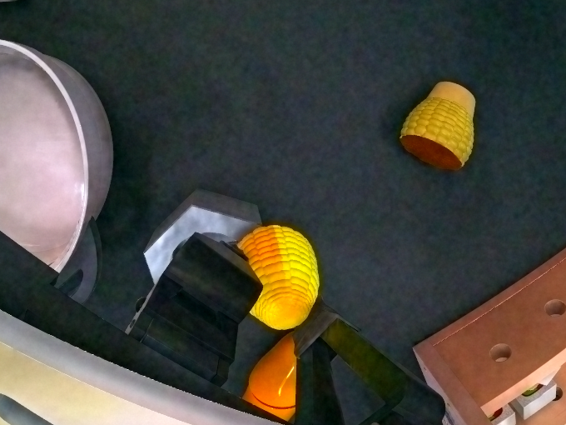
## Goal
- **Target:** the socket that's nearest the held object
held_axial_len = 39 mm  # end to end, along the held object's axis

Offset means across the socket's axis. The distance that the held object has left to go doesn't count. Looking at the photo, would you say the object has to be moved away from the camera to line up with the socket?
Yes
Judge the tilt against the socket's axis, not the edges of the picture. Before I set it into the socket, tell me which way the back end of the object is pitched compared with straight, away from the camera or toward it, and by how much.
Away from the camera by 11°
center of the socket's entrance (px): (210, 270)
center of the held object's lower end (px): (272, 258)
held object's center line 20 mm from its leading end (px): (279, 285)
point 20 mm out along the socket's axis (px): (208, 291)
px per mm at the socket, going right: 2.1
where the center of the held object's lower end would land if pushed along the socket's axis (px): (271, 255)
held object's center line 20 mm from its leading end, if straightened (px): (278, 278)
